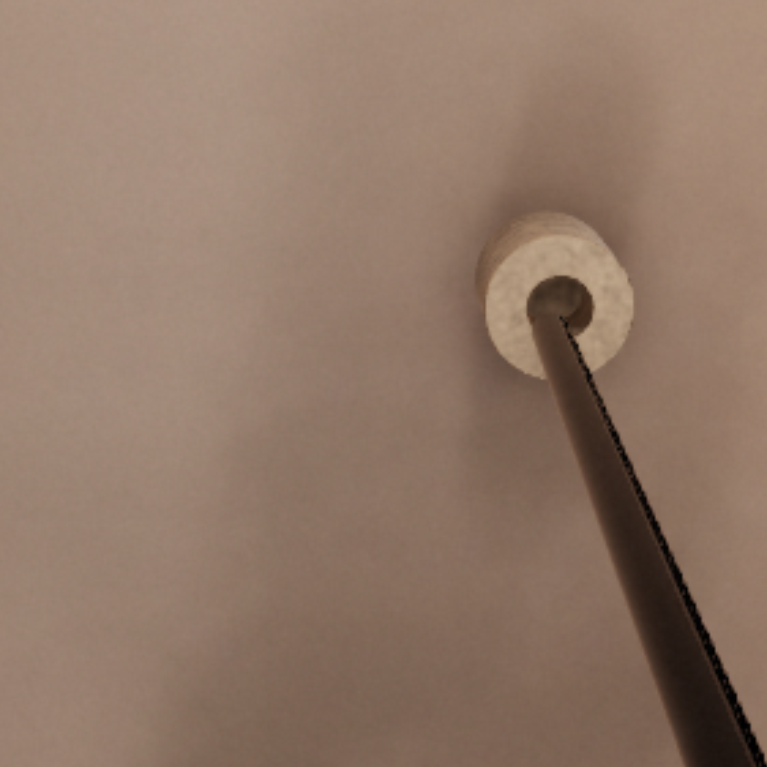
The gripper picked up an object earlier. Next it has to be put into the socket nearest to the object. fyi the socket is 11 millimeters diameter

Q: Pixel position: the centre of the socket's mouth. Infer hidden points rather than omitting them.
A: (560, 308)
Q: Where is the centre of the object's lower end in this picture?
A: (550, 331)
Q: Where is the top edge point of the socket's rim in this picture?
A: (559, 275)
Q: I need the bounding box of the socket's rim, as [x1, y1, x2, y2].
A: [526, 275, 593, 340]
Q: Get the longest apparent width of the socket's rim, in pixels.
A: 68 px
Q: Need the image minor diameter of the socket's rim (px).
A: 65 px
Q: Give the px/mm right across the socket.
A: 6.2
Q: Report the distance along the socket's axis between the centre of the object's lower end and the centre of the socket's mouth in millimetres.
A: Hard to tell when looking along the axis: probably 0 to 30 mm. A look from the side would help.
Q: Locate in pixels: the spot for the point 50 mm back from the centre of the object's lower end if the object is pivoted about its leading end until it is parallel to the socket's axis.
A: (588, 415)
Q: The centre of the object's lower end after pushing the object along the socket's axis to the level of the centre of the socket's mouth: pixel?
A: (537, 302)
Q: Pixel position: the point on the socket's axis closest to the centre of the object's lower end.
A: (575, 338)
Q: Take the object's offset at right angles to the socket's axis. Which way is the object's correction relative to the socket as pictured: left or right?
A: Right
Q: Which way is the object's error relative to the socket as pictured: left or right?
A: Left
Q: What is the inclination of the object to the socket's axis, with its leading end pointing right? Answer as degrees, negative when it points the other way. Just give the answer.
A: 0
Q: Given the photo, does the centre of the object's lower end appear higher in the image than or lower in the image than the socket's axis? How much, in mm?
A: Higher, 1 mm
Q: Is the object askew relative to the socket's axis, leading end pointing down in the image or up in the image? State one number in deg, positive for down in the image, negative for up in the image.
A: -1
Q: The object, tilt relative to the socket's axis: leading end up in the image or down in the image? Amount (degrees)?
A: Up, 1 degree
